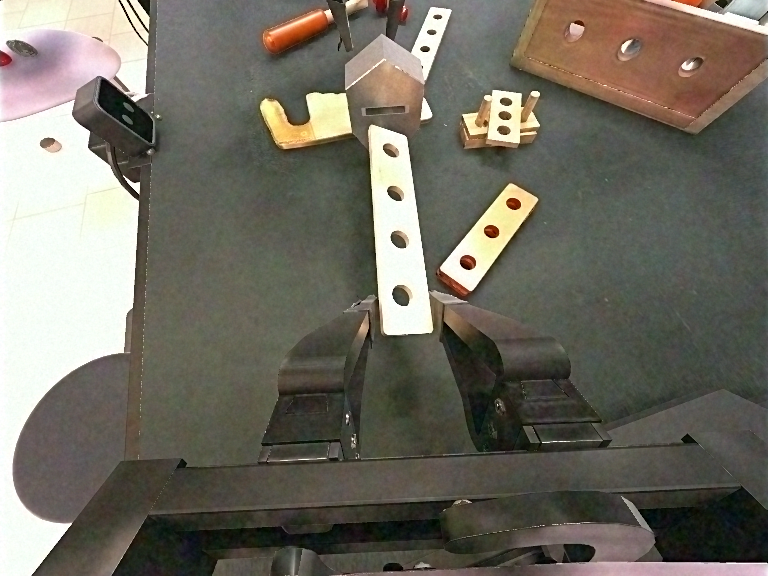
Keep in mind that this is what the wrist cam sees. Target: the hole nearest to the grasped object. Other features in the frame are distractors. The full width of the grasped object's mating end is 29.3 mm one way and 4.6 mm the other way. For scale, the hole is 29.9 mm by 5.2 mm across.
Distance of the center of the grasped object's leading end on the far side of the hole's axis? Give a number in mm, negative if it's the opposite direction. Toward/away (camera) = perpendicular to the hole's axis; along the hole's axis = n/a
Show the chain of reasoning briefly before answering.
Leading end at (387,132), hole at (385,110)
Gap along the axis ≈ 19.0 mm
Pushed straight in, it lands at (386,114)
Its miss has a component of 4.1 px away from the camera
Scale that way ≈ 1.33 px/mm
Offset = 4.1 / 1.33 = 3.1 mm
Answer: 3.1

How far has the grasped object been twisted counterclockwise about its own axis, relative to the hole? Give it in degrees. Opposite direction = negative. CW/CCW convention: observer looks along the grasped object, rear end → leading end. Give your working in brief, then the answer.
Across its leading end, its midline runs from (369,126) to (405,138)
Matched to the hole, that would run from (368,134) to (406,131)
So it's rolled about 23° clockwise
Answer: -23

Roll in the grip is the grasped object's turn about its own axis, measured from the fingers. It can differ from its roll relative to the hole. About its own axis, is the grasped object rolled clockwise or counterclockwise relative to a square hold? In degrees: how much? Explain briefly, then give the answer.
Across its leading end, its midline runs from (369,126) to (405,138)
Square in the fingers, that would run from (368,133) to (406,131)
So it's rolled about 22° clockwise
Answer: clockwise, 22°

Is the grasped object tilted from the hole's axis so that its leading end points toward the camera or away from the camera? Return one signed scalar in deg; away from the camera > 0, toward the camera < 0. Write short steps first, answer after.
If it were straight, the grasped object would be seen about 38° from end-on
It's seen about 37° from end-on
Its rear end leans 38 - 37 = 1° toward the camera, so its leading end points away from the camera
Answer: 1
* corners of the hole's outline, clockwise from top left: (365,108), (405,105), (405,112), (365,115)
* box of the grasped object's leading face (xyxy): [368, 123, 406, 140]
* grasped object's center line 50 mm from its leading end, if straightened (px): (392,186)
